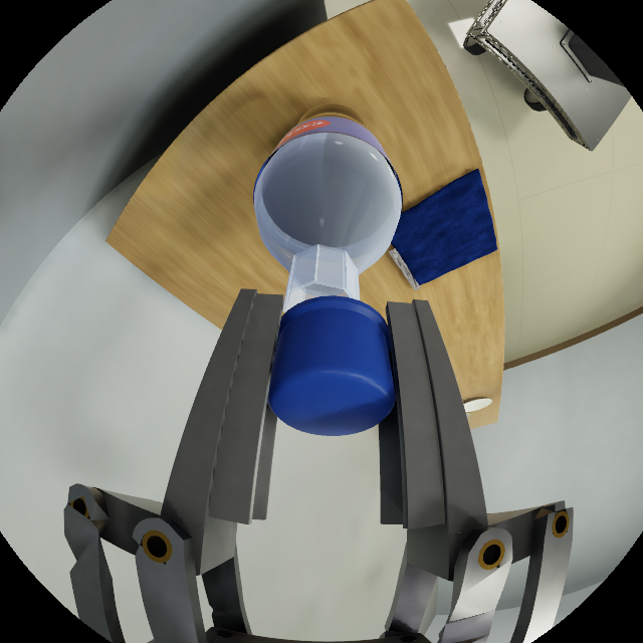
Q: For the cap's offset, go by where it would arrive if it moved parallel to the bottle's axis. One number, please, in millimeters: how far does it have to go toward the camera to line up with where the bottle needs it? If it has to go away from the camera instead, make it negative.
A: -7 mm
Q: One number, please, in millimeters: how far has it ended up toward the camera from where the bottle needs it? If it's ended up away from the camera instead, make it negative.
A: +7 mm
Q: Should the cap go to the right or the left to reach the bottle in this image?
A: The left
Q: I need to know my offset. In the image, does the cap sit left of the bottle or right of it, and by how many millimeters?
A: Right of it, 4 mm
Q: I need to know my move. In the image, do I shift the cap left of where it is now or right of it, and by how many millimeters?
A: Left of it, 4 mm
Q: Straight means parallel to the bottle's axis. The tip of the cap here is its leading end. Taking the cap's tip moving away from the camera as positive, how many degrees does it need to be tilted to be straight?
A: -12.1°
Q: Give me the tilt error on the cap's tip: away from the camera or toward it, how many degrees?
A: Away from the camera, 12.1°
